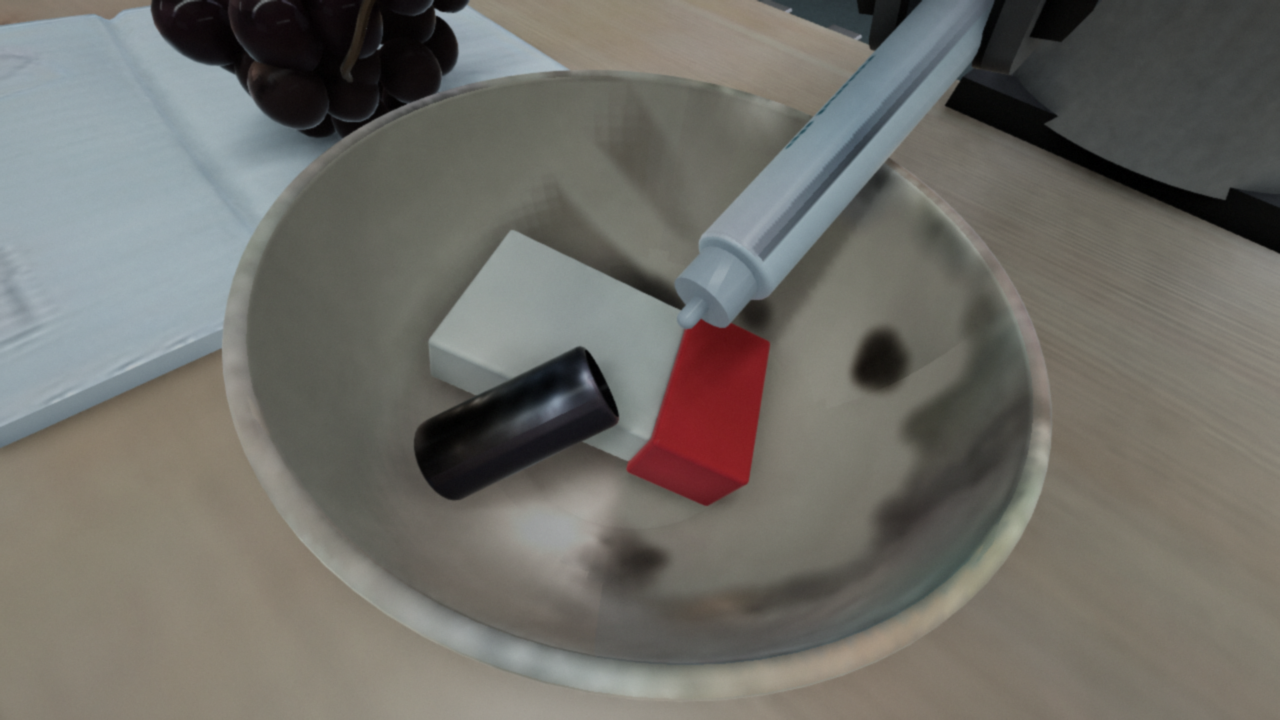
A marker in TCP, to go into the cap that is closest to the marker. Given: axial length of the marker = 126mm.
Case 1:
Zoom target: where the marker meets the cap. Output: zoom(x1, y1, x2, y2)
zoom(440, 170, 940, 670)
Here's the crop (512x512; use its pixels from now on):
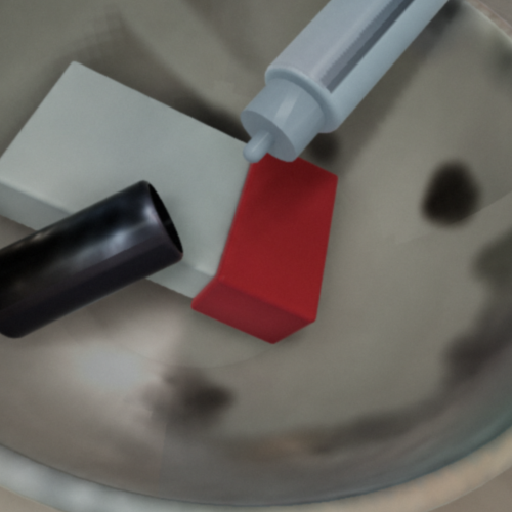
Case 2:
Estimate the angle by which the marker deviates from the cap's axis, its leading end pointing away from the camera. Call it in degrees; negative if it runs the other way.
-14
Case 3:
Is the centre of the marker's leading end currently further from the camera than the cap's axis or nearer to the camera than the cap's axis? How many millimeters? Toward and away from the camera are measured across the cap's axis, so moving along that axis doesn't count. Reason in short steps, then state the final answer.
Leading end at x=246, y=159, cap at x=165, y=218
Gap along the axis ≈ 15.9 mm
Pushed straight in, it lands at x=155, y=204
Its miss has a component of 3.2 px nearer to the camera
Scale that way ≈ 0.78 px/mm
Offset = 3.2 / 0.78 = 4.1 mm
=> nearer, 4.1 mm
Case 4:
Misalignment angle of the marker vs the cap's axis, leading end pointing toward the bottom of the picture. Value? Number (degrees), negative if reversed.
21
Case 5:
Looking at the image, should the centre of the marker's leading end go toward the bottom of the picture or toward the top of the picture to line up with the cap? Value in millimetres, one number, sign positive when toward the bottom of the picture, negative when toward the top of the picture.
2.8
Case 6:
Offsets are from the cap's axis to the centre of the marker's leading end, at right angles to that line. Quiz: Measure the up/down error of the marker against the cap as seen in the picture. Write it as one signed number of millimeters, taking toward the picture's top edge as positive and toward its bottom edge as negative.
+2.8 mm
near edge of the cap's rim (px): x=161, y=221
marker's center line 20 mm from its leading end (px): x=324, y=73
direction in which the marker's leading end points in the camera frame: [-0.66, 0.73, -0.19]
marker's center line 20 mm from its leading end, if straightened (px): x=362, y=103
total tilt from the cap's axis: 25°
